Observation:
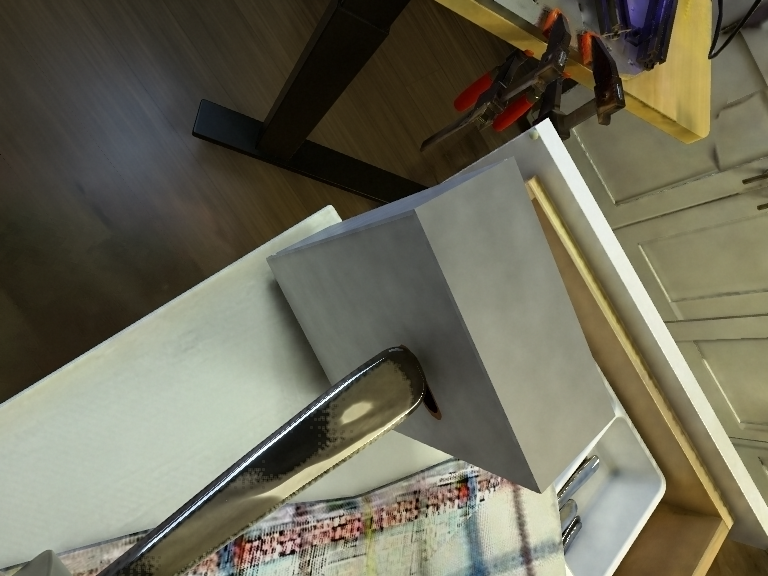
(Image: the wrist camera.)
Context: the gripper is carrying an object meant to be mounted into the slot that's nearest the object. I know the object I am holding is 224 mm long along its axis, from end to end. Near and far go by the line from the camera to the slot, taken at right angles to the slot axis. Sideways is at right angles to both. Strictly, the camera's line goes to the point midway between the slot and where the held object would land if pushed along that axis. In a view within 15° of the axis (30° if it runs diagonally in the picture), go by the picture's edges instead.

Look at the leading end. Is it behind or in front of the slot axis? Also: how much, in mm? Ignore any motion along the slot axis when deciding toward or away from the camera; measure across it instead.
In front, 9.2 mm
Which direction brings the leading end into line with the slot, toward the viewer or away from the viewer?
Away
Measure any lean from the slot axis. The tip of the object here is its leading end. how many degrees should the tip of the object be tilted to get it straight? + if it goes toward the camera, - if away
+3°
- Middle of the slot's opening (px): (419, 382)
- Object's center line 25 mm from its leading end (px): (348, 418)
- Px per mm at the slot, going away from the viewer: 1.4
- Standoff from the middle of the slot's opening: 1.1 mm
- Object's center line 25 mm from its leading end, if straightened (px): (347, 419)
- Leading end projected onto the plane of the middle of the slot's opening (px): (422, 363)
